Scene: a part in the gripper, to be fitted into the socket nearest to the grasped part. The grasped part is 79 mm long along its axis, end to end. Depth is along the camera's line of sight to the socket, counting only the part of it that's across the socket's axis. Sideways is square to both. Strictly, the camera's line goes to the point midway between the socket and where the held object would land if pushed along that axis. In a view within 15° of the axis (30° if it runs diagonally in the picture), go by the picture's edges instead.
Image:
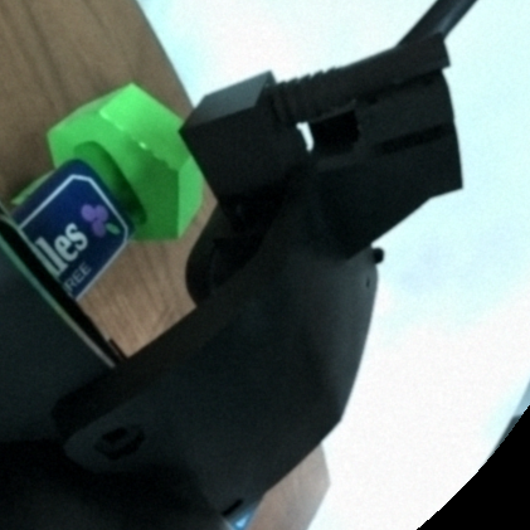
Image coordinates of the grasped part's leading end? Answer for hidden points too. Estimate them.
(100, 197)
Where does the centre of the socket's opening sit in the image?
(110, 186)
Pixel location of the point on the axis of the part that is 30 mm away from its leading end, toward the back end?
(51, 249)
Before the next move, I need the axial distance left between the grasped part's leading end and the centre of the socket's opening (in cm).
0.3 cm
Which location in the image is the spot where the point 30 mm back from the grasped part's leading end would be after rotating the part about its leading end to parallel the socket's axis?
(52, 246)
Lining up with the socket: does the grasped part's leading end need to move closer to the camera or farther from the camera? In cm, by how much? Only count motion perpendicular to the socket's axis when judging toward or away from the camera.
closer, 0.5 cm
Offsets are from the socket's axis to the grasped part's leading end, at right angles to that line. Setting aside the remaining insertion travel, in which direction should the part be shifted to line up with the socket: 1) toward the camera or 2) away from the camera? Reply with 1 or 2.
1
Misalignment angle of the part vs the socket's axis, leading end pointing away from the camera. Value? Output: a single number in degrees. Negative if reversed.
-8
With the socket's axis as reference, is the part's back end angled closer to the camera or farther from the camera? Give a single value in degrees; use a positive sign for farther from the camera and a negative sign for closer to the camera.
8
